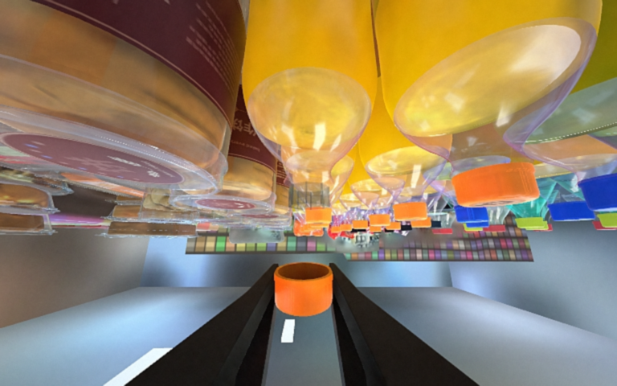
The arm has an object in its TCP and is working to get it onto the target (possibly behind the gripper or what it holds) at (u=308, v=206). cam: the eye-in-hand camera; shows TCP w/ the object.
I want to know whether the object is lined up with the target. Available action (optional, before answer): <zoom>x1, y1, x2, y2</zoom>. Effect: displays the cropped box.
<zoom>240, 170, 420, 350</zoom>
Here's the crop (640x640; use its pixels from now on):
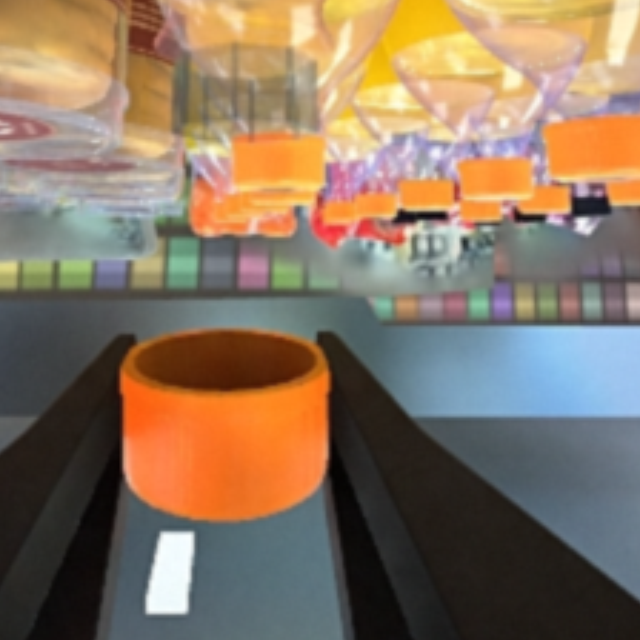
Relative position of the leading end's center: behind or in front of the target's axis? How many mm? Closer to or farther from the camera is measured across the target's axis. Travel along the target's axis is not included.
Hard to tell from this view: probably between 14 mm in front and 1 mm in front. A closer look or another angle would help.
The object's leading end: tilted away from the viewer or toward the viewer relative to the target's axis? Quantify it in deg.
8° toward
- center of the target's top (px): x=243, y=132
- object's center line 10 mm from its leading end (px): x=225, y=426
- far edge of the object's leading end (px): x=226, y=328
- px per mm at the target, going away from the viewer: 1.0
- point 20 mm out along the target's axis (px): x=243, y=249
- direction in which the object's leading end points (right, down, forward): [0.00, -0.99, 0.11]
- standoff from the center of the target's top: 36 mm
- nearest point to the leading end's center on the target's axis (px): x=242, y=349
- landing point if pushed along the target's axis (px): x=228, y=124
